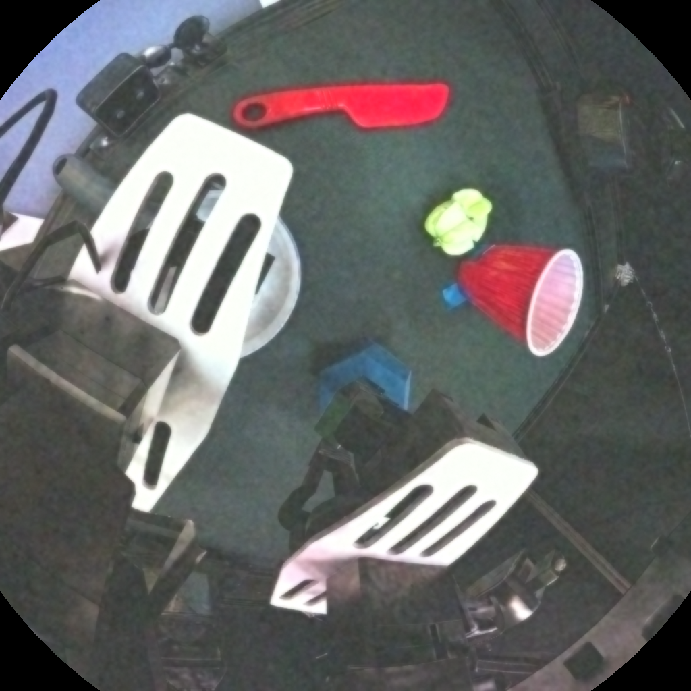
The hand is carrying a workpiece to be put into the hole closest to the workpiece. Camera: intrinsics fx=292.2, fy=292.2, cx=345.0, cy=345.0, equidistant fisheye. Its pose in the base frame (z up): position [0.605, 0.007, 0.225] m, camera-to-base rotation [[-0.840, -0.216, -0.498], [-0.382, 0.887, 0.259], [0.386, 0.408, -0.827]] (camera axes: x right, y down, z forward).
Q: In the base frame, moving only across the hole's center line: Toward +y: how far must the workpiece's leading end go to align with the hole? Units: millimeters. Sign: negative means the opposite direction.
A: 3.0
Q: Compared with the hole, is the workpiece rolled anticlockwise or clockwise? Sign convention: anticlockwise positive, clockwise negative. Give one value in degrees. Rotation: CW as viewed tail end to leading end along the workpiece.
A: 3
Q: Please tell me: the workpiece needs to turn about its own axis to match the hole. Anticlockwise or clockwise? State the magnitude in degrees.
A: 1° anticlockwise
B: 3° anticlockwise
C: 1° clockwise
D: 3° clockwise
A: D
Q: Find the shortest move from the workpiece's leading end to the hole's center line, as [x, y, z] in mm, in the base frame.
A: [0.8, 3.0, -0.8]
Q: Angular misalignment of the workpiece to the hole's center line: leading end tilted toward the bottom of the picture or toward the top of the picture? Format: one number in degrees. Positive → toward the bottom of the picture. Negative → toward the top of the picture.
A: 2
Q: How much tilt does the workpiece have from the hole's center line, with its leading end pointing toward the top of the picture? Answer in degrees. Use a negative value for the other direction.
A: -2
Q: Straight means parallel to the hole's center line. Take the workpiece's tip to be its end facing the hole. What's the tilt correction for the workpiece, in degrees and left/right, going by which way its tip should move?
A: 7° left
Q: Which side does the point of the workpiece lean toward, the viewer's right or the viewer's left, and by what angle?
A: The viewer's right, 7°
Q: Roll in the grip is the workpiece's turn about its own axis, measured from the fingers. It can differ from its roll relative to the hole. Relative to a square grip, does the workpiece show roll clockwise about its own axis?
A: No
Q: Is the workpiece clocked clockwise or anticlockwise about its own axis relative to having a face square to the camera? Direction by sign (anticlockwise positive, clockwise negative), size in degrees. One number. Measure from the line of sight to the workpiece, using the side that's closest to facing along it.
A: 19
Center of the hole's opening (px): [359, 401]
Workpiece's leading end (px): [358, 404]
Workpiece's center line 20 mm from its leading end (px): [347, 412]
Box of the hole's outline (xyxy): [335, 373, 386, 428]
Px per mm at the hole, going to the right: 1.2
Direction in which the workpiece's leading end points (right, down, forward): [0.42, -0.10, 0.90]
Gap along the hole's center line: 11.9 mm
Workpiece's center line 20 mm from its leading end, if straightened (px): [350, 413]
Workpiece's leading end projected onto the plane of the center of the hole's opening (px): [362, 399]
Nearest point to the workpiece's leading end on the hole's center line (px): [355, 406]
